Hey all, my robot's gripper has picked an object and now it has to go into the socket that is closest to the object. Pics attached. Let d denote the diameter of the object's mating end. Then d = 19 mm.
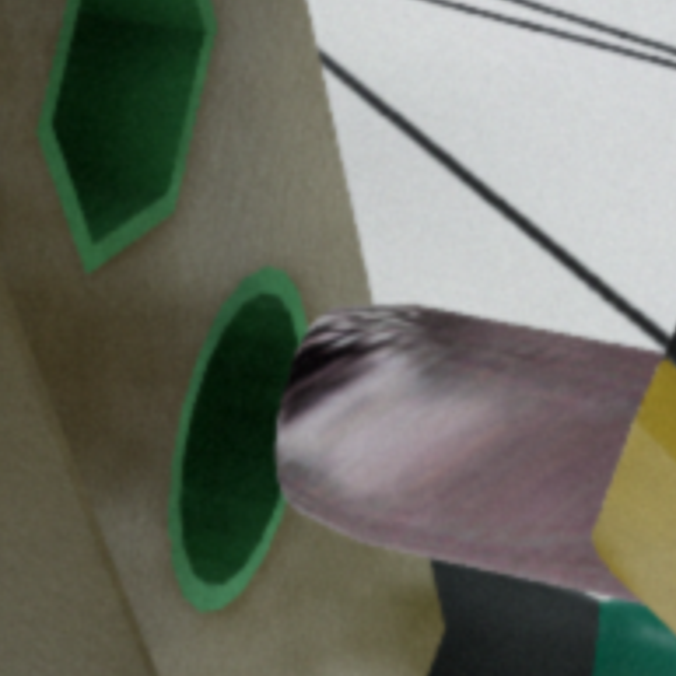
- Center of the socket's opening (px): (242, 440)
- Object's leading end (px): (296, 404)
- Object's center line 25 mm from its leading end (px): (602, 466)
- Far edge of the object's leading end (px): (325, 411)
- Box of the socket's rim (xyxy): [180, 294, 300, 585]
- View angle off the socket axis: 69°
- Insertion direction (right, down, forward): [-0.94, -0.19, 0.28]
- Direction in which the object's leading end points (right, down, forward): [-0.95, -0.19, 0.25]
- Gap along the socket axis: 5 mm
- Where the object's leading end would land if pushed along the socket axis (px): (235, 392)
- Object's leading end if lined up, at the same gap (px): (303, 452)
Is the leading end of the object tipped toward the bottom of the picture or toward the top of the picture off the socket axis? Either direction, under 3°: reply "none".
none
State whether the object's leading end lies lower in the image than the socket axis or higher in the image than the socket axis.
Higher
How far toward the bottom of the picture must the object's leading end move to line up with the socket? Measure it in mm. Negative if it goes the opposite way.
4
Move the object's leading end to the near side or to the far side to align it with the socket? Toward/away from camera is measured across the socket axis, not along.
Far side
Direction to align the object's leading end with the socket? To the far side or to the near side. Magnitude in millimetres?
Far side, 4 mm
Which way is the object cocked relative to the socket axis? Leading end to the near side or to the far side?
Near side
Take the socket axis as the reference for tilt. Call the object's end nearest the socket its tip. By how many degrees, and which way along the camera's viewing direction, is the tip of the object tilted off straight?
2° toward the camera
